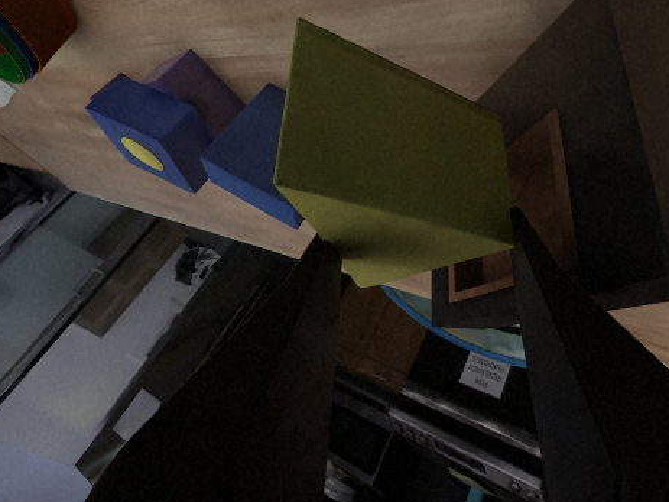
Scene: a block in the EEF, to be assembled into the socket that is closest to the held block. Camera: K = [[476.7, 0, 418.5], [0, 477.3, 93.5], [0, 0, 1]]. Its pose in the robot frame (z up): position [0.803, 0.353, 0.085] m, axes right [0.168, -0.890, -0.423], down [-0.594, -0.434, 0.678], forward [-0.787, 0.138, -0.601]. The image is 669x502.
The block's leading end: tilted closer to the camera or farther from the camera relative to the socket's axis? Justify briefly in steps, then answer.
If it were straight, the block would be seen about 70° from end-on
It's seen about 50° from end-on
Its rear end leans 70 - 50 = 20° closer to the camera, so its leading end points farther from the camera
Answer: farther
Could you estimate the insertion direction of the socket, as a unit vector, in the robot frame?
[-0.19, -0.88, -0.45]
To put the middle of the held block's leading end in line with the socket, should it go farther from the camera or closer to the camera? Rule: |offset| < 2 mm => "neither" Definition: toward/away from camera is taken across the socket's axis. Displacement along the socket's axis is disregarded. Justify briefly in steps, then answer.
Leading end at (427, 209), socket at (495, 218)
Gap along the axis ≈ 27.7 mm
Pushed straight in, it lands at (500, 218)
Its miss has a component of 4.5 px closer to the camera
Scale that way ≈ 1.35 px/mm
Offset = 4.5 / 1.35 = 3.3 mm
Answer: farther
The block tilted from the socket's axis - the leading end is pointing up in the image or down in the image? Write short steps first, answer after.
Leading end at (427, 209)
50 mm back along its center line: (294, 174)
If it were straight, that would be at (276, 190)
The difference has a component of 16.5 px up in the image
At about 3.5 px/mm, that's 16.5 / 3.5 = 4.7 mm
Its rear end leans asin(4.7 / 50) = 5° that way, so its leading end points down in the image
Answer: down
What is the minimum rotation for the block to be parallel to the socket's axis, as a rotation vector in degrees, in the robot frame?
[-3, -9, 19]
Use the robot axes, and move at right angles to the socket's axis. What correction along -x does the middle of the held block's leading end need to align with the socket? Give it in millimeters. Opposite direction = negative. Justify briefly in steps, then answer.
Move down in the image ≈ 0.2 mm, along [-0.41, -0.34, 0.84]
Move farther from the camera ≈ 3.3 mm, along [-0.89, 0.34, -0.30]
x: 0.2 × -0.41 + 3.3 × -0.89 = -3.0 mm
Answer: +3.0
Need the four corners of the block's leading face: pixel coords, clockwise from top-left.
(365, 185), (503, 116), (522, 246), (362, 289)
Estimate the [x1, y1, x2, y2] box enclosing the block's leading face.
[362, 116, 522, 289]
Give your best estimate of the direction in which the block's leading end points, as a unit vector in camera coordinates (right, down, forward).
[0.75, 0.33, 0.57]
